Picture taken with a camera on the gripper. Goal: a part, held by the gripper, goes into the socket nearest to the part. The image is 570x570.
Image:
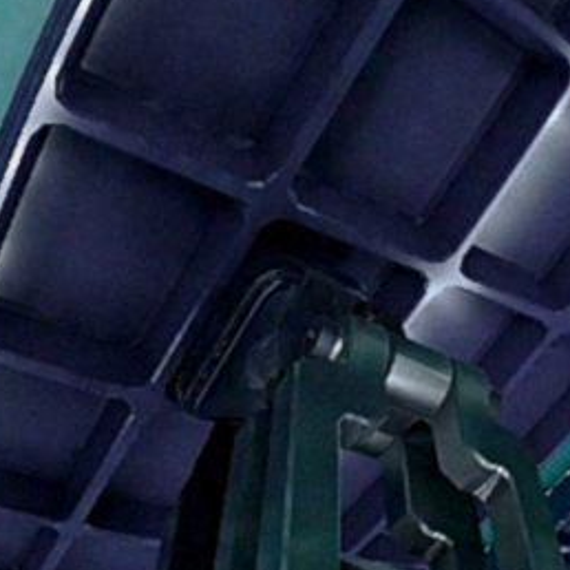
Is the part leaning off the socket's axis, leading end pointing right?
no
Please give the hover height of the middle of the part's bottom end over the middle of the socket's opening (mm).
6.7 mm
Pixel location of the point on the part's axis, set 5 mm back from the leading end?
[275, 351]
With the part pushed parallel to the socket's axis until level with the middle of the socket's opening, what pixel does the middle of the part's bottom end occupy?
[263, 324]
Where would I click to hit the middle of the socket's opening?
[296, 341]
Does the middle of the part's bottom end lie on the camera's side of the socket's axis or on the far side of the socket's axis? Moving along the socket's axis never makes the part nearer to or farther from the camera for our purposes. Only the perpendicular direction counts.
camera's side
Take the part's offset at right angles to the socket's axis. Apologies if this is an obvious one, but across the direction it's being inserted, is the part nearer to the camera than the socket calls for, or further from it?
nearer
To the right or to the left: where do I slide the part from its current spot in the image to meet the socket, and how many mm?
To the right, 7.0 mm
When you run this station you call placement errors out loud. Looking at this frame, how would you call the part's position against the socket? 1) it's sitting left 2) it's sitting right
1
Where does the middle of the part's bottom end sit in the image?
[268, 339]
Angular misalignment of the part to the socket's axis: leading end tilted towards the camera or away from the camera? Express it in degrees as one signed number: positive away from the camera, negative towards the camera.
-3
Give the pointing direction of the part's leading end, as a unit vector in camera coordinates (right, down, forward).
[-0.36, -0.47, 0.81]
